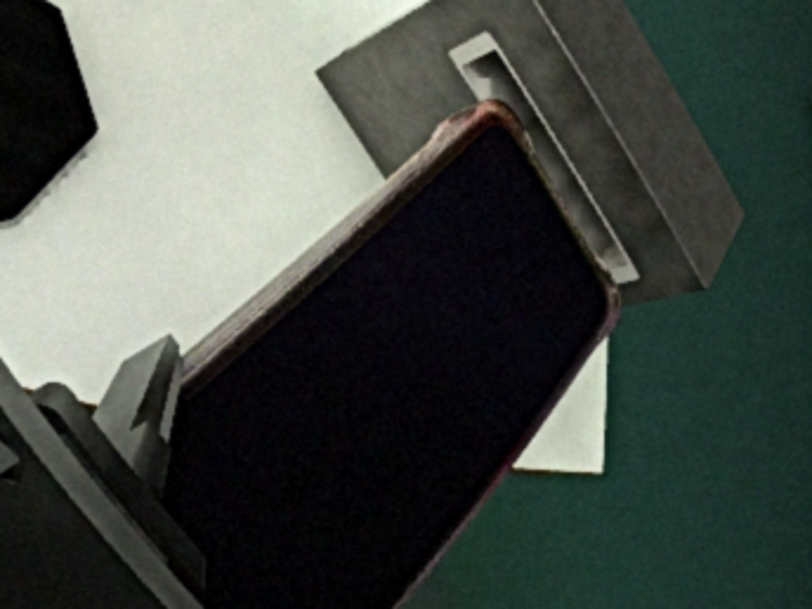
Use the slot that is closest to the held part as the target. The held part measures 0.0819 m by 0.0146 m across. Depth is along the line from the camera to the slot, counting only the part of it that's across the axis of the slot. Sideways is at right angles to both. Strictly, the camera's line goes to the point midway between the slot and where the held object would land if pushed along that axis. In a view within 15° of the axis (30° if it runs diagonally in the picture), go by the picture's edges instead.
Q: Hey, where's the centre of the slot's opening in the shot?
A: (547, 167)
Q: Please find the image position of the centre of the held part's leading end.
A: (551, 204)
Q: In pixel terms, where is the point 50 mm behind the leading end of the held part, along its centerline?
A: (465, 306)
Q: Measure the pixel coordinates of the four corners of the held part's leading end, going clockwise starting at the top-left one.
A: (476, 113), (510, 99), (623, 291), (587, 297)
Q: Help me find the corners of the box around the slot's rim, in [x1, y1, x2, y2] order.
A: [460, 48, 629, 274]
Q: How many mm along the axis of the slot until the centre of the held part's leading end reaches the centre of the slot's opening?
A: 14 mm
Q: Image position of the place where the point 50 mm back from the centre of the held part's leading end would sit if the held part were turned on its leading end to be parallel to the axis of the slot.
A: (466, 306)
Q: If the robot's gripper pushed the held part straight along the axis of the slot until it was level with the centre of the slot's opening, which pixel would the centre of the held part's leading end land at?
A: (571, 180)
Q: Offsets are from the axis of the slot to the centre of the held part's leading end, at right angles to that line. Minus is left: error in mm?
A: 9 mm
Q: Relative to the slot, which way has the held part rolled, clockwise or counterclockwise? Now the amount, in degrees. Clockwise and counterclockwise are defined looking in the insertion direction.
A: Clockwise, 1.4°
